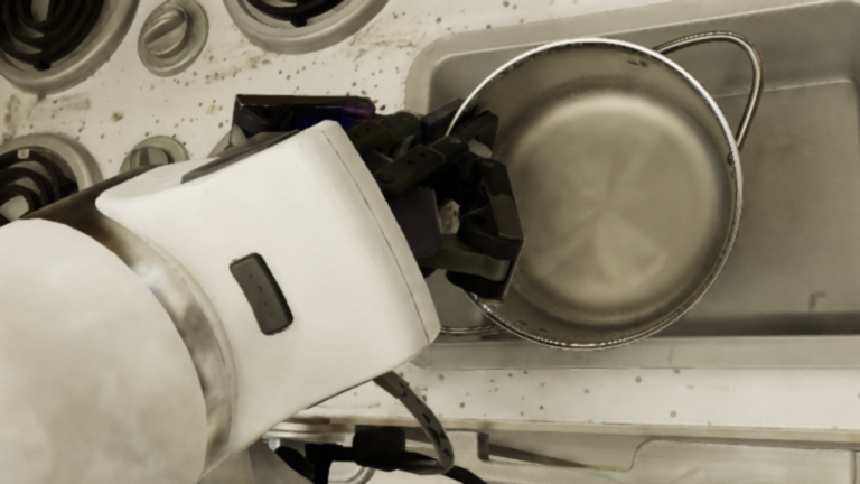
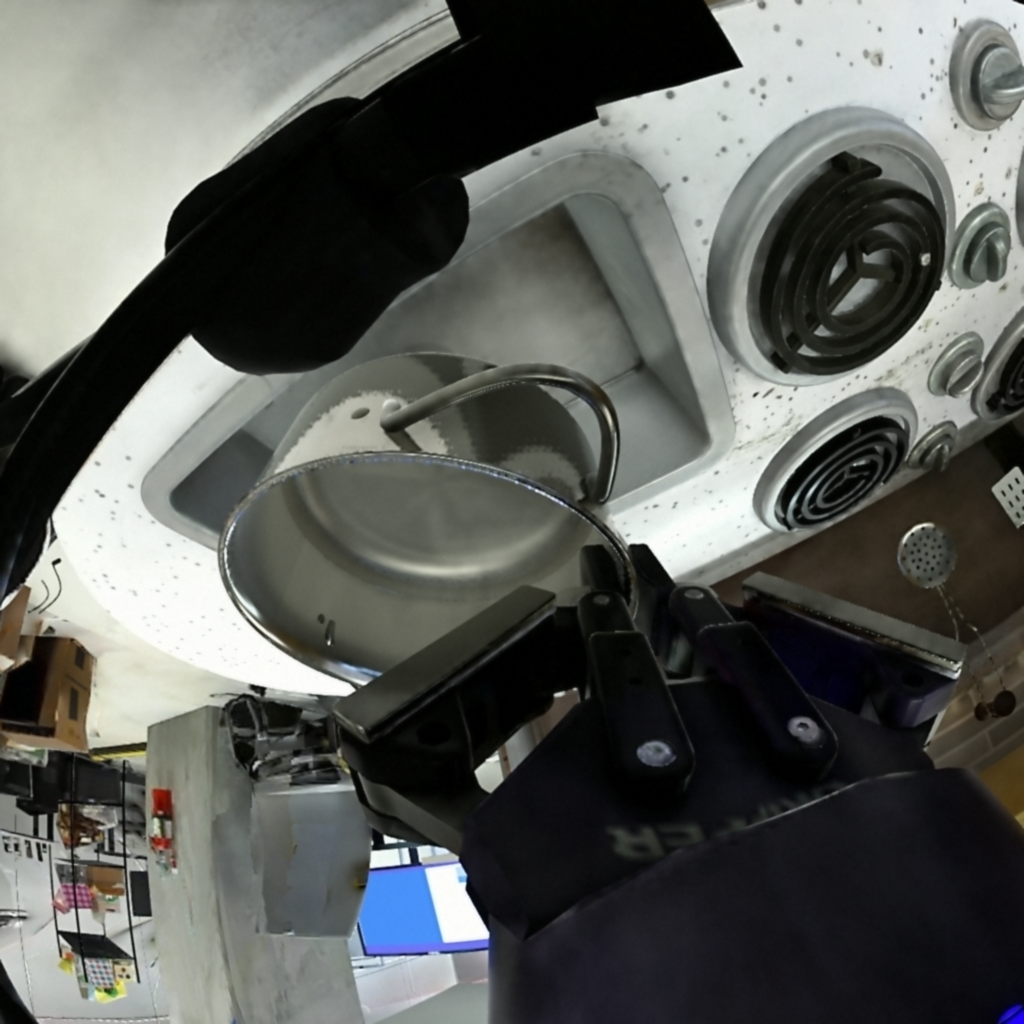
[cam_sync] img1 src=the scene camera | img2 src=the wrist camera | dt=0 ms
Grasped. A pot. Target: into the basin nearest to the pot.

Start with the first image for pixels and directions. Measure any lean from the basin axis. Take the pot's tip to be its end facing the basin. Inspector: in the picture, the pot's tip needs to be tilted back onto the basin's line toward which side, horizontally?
Right

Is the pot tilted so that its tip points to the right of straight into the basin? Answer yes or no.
no

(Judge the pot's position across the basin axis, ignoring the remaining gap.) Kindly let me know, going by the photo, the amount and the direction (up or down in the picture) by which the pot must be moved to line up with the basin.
Up, 19.4 mm

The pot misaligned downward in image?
Yes

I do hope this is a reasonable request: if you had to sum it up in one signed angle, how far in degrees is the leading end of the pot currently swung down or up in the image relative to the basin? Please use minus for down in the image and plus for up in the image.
+12°

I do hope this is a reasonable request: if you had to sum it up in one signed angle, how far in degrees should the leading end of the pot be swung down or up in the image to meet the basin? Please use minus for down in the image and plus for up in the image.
-12°

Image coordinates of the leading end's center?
x=603, y=206

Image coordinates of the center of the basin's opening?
x=631, y=178

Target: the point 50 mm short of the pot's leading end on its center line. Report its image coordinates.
x=584, y=196

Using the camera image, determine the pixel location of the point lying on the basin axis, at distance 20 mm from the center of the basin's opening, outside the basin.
x=621, y=165

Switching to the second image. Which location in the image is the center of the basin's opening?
x=446, y=472

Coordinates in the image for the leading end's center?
x=440, y=478

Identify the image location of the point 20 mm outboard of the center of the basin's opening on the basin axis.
x=452, y=507

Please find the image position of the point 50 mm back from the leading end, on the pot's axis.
x=426, y=586

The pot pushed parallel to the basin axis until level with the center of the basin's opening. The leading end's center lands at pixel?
x=435, y=438

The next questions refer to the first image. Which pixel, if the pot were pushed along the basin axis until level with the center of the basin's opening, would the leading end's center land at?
x=614, y=218

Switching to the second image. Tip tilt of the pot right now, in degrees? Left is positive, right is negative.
-11°

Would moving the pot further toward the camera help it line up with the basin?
No

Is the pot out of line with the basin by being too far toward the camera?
Yes
